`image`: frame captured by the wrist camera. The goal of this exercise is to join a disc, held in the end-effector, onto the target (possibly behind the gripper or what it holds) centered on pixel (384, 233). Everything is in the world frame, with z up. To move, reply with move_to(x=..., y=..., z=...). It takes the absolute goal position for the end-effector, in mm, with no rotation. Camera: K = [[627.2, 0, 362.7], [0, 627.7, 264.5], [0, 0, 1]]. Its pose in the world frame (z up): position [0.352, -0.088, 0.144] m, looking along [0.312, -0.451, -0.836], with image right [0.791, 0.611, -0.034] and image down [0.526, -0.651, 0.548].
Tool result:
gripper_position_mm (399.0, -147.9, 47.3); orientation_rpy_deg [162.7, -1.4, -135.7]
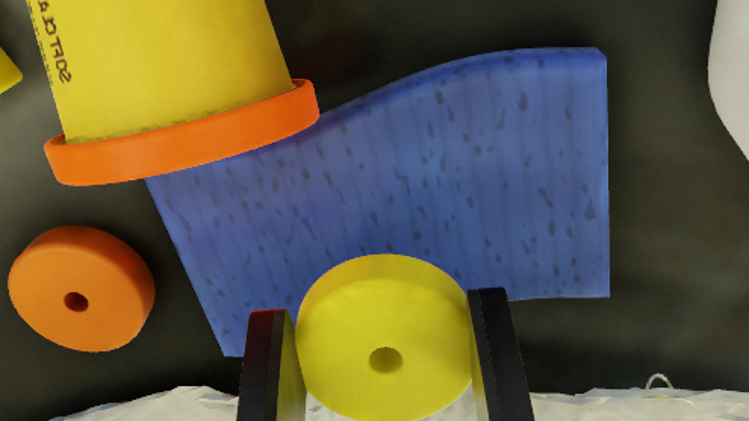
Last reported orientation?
[162.7, -1.4, -135.7]

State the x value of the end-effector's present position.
399.0 mm

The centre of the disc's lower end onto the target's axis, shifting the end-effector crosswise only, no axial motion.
move_to(x=395.9, y=-144.5, z=47.3)
